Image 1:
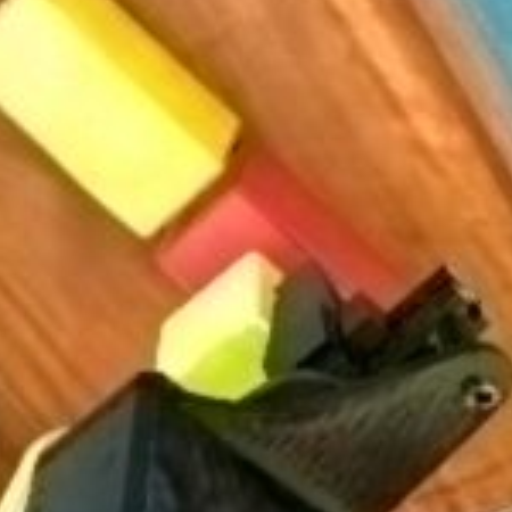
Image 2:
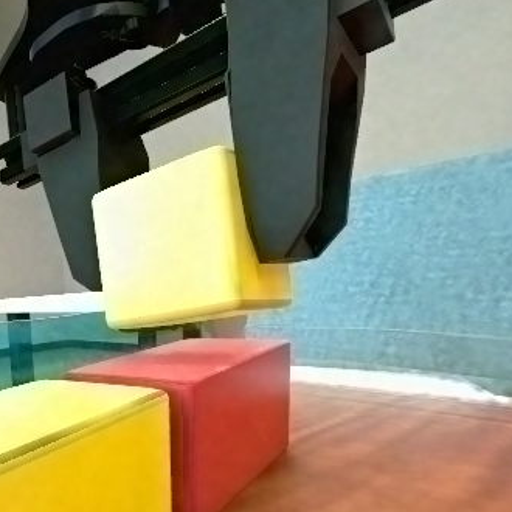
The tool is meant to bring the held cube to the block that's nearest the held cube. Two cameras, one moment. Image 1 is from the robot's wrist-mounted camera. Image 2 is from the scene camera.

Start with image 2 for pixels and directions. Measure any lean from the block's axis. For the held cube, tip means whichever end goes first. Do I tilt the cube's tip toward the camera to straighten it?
No.
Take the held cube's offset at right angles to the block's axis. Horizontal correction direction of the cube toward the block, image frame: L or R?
L
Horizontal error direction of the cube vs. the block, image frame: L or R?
R
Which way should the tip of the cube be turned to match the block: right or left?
Left
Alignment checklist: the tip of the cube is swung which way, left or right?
right
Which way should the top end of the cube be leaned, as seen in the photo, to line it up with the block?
Right
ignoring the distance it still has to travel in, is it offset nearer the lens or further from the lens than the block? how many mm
nearer the lens, 7.1 mm
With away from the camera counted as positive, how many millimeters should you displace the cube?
7.1 mm
